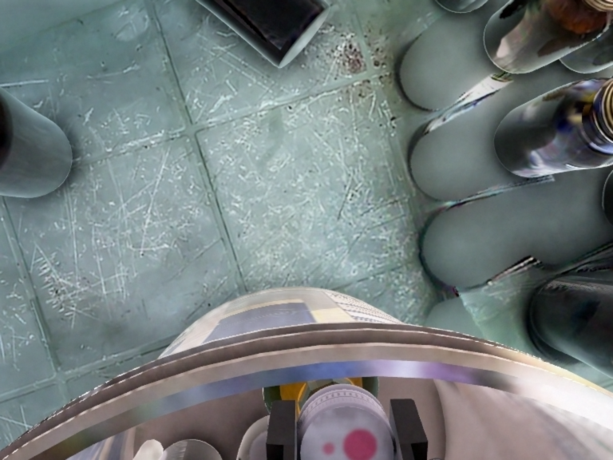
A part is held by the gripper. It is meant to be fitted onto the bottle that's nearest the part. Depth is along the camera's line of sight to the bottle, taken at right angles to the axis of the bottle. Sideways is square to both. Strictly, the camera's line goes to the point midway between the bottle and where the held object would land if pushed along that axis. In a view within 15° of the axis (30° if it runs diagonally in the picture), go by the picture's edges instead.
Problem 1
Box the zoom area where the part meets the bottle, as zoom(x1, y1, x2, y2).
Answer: zoom(260, 310, 410, 460)
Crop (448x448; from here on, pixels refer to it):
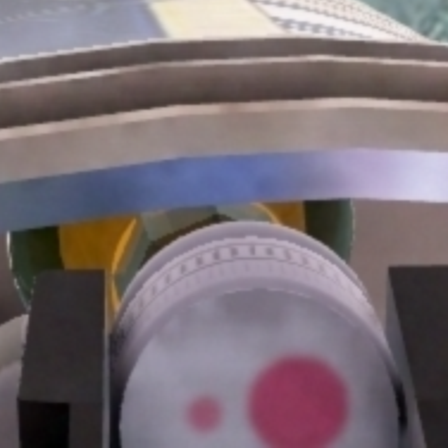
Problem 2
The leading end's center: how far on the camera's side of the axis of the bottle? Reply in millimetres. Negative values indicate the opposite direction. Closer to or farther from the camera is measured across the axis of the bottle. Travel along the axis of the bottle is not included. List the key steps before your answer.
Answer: Leading end at (245, 357), bottle at (217, 310)
Gap along the axis ≈ 30.3 mm
Pushed straight on, it lands at (206, 273)
Its miss has a component of 37.2 px closer to the camera
Scale that way ≈ 8.04 px/mm
Offset = 37.2 / 8.04 = 4.6 mm
So: 4.6
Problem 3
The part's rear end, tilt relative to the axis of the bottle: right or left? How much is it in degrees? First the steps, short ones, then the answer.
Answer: Leading end at (245, 357)
10 mm back along its center line: (252, 393)
If it were straight, that would be at (261, 392)
The difference has a component of 8.9 px left
At about 10.09 px/mm, that's 8.9 / 10.09 = 0.9 mm
Its rear end leans asin(0.9 / 10) = 5° that way, so its leading end points right
So: left, 5 deg
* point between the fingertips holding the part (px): (246, 337)
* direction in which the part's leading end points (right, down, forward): [-0.01, -0.01, 1.00]
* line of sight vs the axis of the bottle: 19 deg
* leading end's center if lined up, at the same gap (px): (258, 400)
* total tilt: 5 deg
